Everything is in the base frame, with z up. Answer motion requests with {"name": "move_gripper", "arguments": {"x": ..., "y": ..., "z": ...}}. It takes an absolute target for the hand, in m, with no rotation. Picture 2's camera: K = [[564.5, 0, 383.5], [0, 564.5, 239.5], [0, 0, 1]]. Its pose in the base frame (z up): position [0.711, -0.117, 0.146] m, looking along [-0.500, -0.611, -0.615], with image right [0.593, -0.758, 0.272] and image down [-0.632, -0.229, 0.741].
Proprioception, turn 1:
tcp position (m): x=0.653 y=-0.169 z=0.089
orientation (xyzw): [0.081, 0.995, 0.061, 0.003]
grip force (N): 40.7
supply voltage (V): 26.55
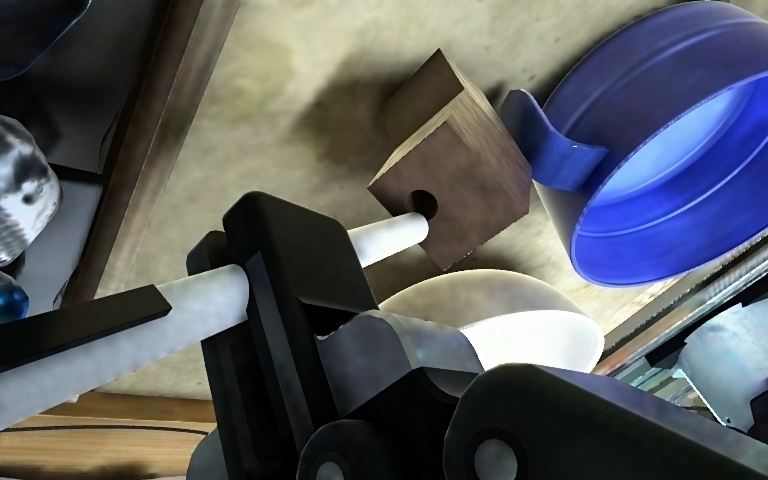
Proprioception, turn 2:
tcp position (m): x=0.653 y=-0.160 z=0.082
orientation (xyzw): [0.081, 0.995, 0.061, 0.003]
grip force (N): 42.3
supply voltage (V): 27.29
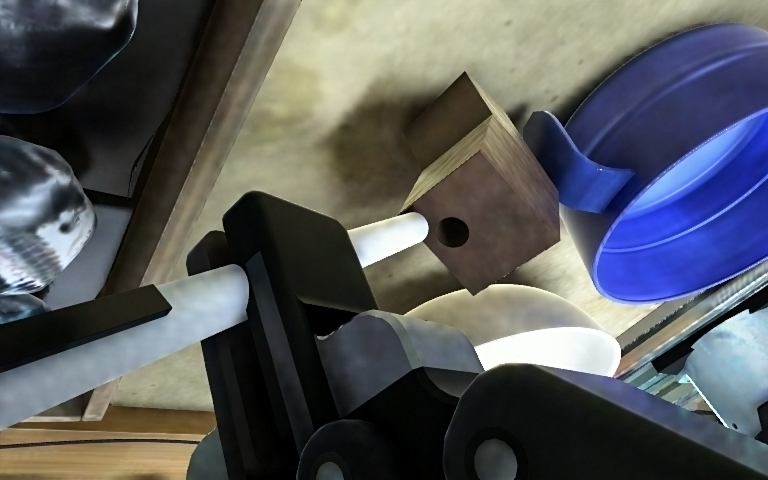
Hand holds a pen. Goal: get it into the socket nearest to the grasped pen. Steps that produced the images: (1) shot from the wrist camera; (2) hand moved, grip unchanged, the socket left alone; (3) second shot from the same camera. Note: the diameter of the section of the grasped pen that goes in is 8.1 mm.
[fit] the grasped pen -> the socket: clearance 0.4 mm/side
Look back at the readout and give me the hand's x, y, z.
x=0.653 y=-0.160 z=0.082

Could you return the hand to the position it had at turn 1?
{"name": "move_gripper", "arguments": {"x": 0.653, "y": -0.169, "z": 0.089}}
